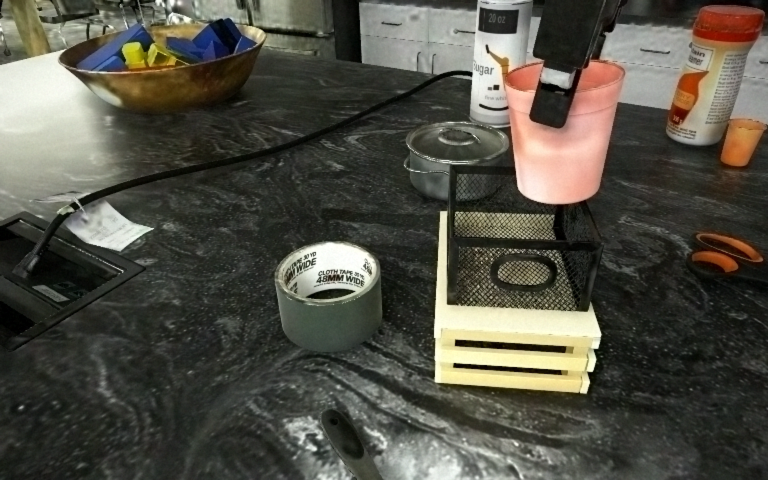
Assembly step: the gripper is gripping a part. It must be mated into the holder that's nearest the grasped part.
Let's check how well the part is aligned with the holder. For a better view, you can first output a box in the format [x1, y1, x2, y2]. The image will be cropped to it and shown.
[378, 50, 768, 440]
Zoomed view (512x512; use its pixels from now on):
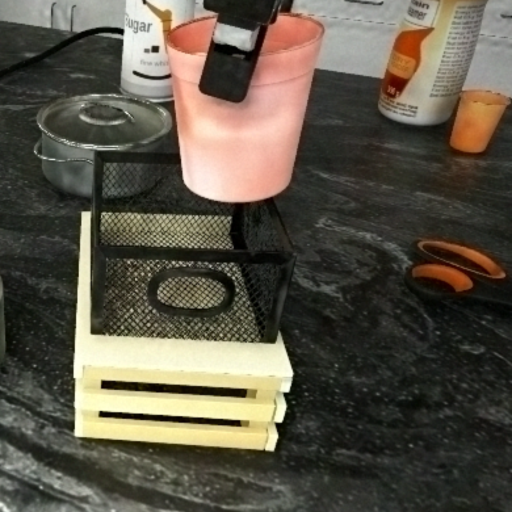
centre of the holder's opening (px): [182, 195]
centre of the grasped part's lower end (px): [235, 180]
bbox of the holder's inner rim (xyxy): [96, 151, 293, 251]
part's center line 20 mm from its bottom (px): [237, 147]
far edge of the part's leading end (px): [237, 158]
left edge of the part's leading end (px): [184, 179]
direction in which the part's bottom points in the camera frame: [0.13, 0.84, 0.52]
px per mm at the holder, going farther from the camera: 0.9
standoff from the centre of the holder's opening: 5.9 mm
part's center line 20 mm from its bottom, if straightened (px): [241, 147]
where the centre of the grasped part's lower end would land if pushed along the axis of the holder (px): [234, 189]

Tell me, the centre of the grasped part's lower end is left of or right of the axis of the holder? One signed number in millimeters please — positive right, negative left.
27.0

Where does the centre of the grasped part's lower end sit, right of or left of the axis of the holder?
right

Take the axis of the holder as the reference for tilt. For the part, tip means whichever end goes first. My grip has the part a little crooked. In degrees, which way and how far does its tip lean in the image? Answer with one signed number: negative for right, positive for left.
-7°

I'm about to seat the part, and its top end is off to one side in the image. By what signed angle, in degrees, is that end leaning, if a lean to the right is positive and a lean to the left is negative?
-7°

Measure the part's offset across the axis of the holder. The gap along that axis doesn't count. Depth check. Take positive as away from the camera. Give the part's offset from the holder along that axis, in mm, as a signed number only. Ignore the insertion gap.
+14.3

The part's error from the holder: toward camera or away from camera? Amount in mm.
Away from camera, 14.3 mm.
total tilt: 7°
